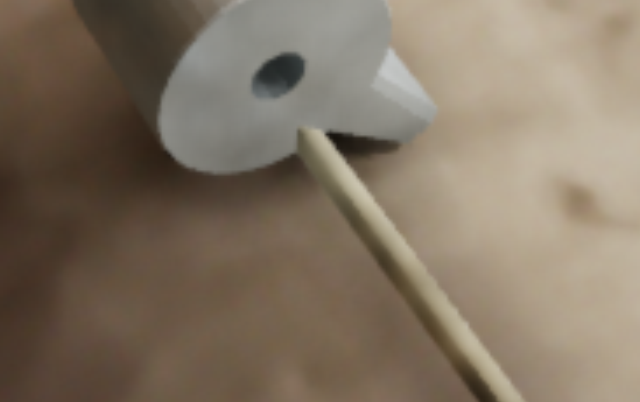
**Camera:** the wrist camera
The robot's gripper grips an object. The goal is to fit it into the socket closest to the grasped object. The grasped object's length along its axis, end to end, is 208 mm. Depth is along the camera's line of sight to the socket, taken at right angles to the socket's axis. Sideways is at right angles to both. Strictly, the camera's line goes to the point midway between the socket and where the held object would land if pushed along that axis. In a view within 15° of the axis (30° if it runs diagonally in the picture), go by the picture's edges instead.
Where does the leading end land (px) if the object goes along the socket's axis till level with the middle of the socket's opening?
(286, 110)
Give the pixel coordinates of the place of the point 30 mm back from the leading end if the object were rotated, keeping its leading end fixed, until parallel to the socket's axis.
(430, 313)
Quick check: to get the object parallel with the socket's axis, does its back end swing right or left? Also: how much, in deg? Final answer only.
left, 1°
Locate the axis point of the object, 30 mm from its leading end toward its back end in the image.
(433, 310)
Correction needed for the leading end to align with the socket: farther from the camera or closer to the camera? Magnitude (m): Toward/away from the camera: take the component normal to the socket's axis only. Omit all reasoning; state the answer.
closer, 0.0065 m
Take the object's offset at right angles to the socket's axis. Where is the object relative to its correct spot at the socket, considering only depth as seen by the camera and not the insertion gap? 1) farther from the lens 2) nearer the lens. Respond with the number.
1
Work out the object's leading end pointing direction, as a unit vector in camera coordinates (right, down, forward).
[-0.51, -0.59, 0.63]
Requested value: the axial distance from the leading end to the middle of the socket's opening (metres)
0.0028 m
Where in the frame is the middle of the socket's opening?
(278, 76)
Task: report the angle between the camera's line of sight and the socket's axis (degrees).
54°
